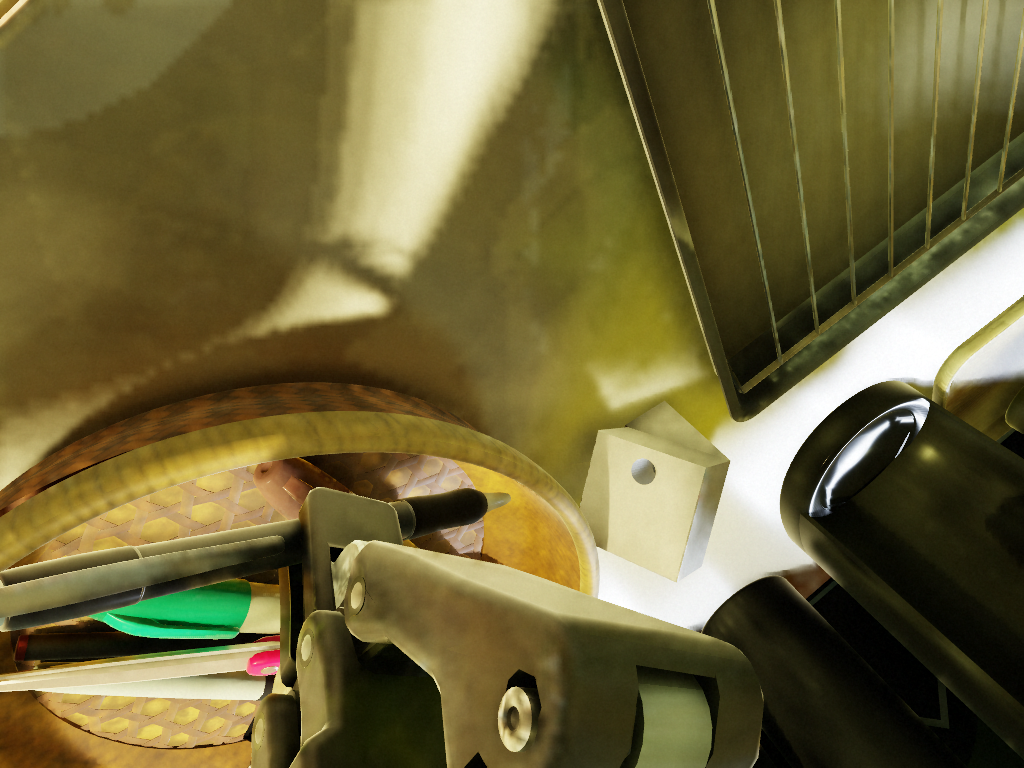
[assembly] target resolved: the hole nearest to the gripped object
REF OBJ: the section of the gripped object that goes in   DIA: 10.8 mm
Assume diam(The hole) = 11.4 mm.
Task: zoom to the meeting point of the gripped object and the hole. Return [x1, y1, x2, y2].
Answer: [430, 340, 780, 690]
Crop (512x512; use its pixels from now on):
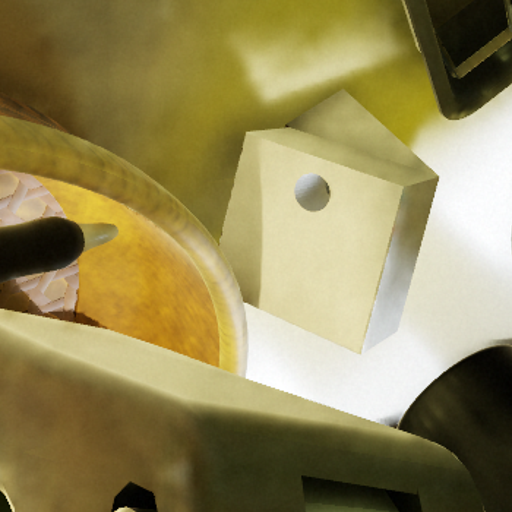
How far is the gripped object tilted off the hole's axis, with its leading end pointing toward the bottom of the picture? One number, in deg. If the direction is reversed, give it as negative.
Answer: 1
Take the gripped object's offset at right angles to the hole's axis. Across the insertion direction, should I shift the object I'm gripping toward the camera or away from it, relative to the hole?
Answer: I should shift it toward the camera.
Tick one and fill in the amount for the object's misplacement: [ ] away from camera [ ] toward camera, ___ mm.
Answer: Away from camera, 6.0 mm
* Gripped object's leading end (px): (113, 230)
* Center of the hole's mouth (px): (312, 192)
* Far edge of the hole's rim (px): (295, 196)
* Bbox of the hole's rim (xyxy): [294, 173, 330, 211]
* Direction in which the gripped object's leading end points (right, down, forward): [0.58, 0.02, 0.81]
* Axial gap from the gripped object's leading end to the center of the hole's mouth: 93.0 mm
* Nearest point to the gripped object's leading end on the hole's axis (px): (137, 235)
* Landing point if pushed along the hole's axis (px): (292, 189)
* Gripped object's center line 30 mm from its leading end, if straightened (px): (25, 251)
